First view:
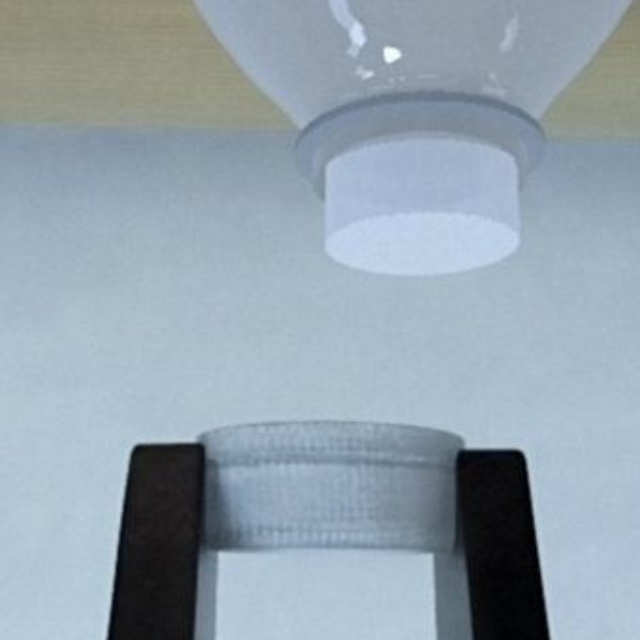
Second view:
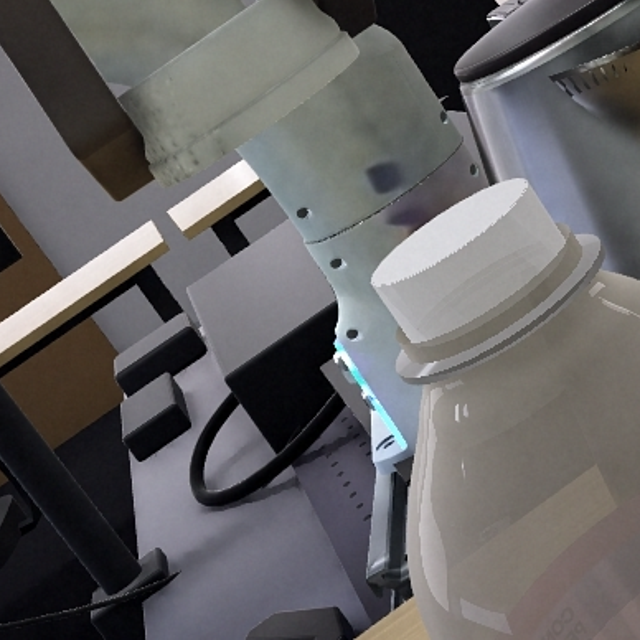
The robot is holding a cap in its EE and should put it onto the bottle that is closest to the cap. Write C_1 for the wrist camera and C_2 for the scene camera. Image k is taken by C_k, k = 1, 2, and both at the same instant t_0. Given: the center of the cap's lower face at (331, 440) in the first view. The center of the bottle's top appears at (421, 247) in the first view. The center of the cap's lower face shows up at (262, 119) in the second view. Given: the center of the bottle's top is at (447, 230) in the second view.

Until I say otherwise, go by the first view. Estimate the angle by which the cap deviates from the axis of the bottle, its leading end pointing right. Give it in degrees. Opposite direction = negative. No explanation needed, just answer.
1
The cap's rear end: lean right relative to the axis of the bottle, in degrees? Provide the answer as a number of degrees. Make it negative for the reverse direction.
-1
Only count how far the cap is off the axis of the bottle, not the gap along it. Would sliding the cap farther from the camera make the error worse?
No
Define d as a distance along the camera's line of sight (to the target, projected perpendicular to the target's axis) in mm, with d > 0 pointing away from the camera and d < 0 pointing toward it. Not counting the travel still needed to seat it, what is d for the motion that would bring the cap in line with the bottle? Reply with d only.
5.0
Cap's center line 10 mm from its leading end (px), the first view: (330, 537)
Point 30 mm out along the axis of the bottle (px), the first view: (428, 511)
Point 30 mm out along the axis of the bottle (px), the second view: (306, 16)
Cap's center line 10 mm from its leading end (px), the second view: (212, 48)
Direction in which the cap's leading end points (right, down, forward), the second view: [0.55, 0.80, 0.22]
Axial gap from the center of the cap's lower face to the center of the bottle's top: 2.28 cm
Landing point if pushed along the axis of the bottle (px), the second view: (369, 276)
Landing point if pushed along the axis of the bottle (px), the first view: (330, 234)
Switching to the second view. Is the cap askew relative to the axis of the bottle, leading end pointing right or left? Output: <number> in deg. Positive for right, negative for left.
1
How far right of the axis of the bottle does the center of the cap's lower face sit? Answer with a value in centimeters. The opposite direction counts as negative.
-1.10
